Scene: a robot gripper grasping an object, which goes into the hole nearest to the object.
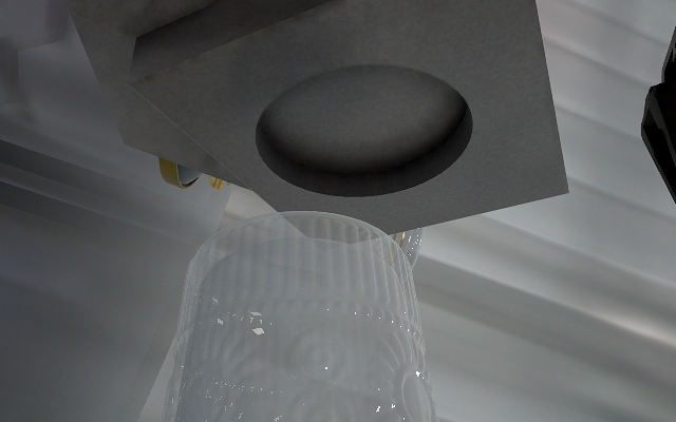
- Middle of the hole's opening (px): [363, 141]
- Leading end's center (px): [300, 265]
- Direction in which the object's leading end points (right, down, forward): [-0.04, -0.82, 0.58]
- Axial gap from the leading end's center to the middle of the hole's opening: 3.78 cm
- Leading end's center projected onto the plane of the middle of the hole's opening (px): [300, 170]
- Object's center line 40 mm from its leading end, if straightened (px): [301, 390]
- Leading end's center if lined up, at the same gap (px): [371, 241]

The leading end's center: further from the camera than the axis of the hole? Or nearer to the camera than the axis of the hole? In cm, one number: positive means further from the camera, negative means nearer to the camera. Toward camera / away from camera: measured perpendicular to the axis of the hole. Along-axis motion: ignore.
1.58

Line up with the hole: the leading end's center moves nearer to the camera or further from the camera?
Nearer

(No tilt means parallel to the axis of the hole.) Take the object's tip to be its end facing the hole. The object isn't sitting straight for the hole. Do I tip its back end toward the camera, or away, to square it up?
Away

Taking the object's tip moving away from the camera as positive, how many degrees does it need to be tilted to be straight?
-6°

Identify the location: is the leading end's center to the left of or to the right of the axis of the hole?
Left

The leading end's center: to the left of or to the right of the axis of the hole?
Left
